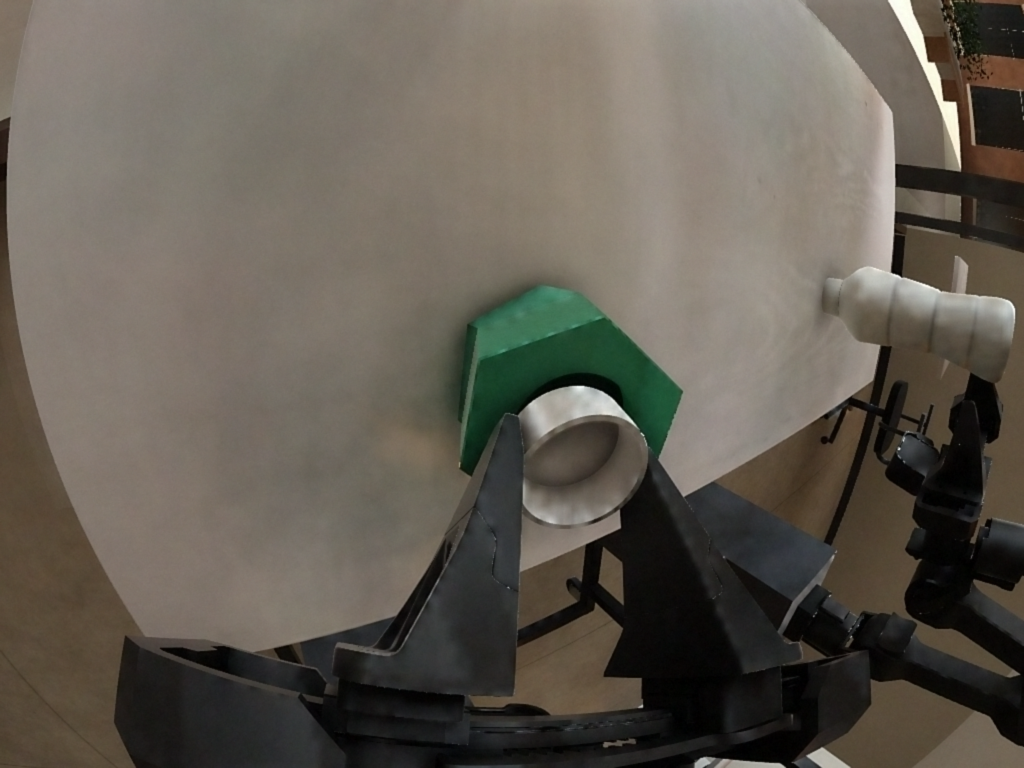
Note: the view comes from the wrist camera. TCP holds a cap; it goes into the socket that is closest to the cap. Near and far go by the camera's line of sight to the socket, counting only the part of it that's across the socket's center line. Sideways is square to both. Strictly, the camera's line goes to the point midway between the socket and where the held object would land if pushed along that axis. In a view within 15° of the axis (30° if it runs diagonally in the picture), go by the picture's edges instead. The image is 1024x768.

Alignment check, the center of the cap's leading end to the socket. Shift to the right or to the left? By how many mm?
right, 3.3 mm
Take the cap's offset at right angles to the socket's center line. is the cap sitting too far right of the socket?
no
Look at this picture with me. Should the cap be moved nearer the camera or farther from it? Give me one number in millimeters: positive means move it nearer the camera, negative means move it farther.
-1.3 mm
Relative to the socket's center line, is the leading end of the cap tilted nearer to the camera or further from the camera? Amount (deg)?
nearer, 4.5 degrees
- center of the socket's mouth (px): (573, 432)
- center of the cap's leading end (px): (564, 438)
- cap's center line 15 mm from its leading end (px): (578, 467)
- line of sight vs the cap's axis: 36.6 degrees
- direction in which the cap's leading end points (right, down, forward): [-0.16, -0.43, 0.89]
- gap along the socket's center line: 3.9 mm
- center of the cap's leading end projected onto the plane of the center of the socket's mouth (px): (562, 432)
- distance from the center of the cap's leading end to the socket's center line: 3.6 mm
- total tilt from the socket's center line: 5.4 degrees
